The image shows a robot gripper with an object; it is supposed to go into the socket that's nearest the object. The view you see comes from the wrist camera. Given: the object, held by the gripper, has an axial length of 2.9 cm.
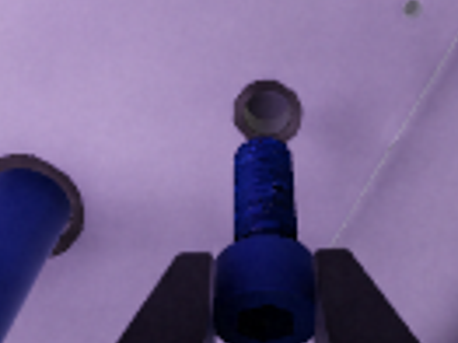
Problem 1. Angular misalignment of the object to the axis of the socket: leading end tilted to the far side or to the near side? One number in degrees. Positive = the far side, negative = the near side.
-21

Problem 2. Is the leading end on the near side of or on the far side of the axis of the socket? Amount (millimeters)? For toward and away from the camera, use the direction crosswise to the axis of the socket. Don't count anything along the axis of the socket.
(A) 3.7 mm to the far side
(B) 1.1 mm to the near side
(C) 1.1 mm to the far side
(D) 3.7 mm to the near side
D

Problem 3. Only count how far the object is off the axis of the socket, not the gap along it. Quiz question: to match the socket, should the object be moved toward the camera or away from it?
Away from it

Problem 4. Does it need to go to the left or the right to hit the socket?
right

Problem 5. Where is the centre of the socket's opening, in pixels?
(267, 113)

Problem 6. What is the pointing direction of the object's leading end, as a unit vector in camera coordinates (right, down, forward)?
[-0.05, -0.67, 0.74]

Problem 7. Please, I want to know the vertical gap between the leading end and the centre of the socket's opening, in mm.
30.4 mm

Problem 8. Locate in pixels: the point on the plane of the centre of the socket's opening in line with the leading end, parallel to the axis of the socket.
(261, 94)

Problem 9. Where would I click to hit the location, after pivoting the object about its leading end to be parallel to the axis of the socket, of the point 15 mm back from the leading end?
(263, 199)

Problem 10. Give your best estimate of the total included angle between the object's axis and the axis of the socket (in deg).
21°
